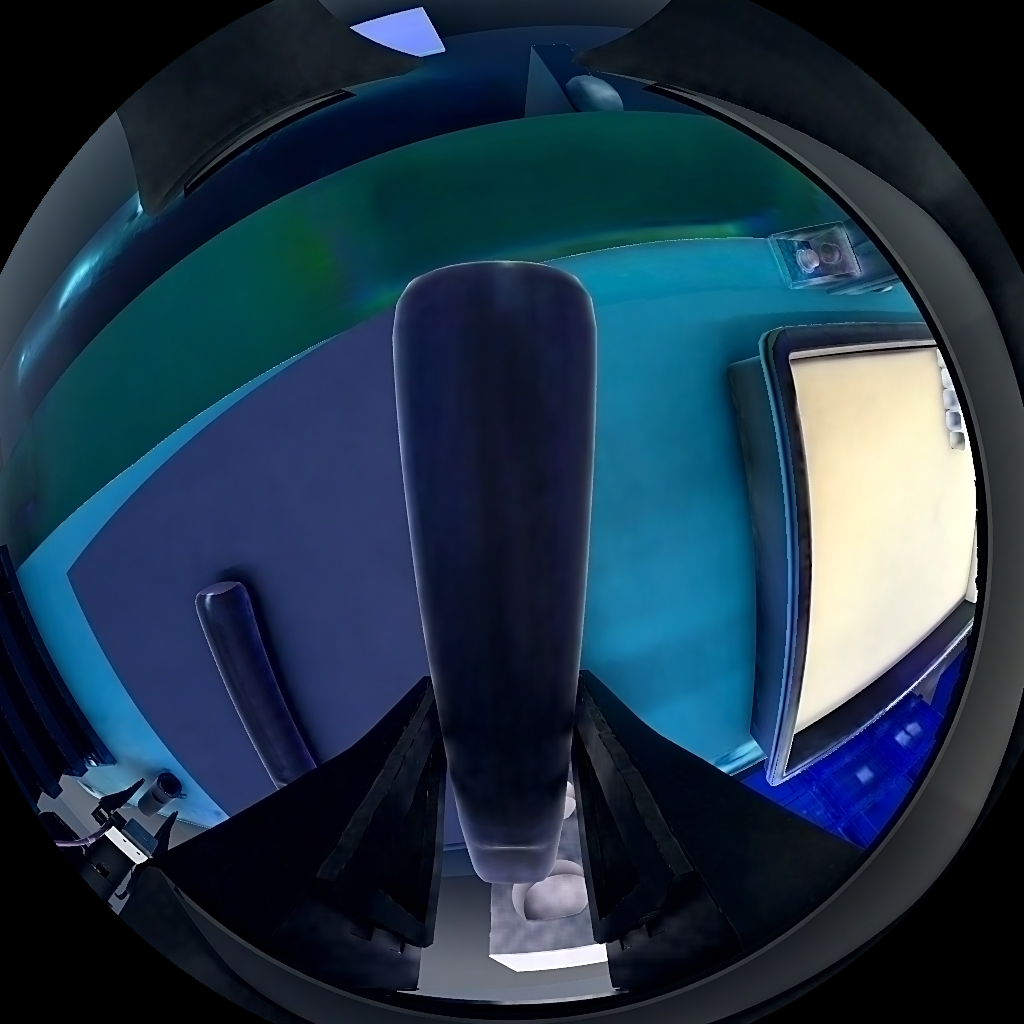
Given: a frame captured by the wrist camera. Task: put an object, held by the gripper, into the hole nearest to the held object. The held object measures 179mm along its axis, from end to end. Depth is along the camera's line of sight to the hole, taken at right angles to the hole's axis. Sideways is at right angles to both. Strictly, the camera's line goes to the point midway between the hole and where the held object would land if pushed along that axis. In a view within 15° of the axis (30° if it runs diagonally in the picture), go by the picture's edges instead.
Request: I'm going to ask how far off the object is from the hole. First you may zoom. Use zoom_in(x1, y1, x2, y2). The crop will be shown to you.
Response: zoom_in(330, 660, 660, 990)
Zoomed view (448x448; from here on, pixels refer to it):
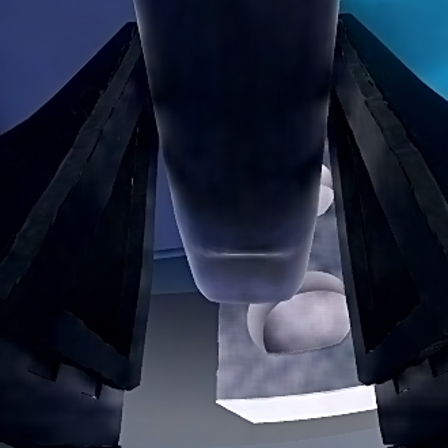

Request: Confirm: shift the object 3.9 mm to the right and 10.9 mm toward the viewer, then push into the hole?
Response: Not yet. Tilt the object's tail end 10° to the left and 13° away from the viewer, pivoting on its leading end. Then make that move, and push it straight in.

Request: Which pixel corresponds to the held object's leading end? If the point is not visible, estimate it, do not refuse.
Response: (249, 264)

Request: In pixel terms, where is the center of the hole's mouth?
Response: (299, 313)

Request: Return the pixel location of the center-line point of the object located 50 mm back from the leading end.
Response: (245, 189)

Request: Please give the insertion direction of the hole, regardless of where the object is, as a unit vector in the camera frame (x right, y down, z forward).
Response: [0.28, 0.94, 0.19]

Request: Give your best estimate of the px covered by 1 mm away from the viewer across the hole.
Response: 2.6

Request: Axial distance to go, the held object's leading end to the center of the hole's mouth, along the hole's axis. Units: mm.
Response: 27.3 mm

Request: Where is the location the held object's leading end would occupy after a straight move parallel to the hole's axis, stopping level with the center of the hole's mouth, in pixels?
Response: (272, 296)
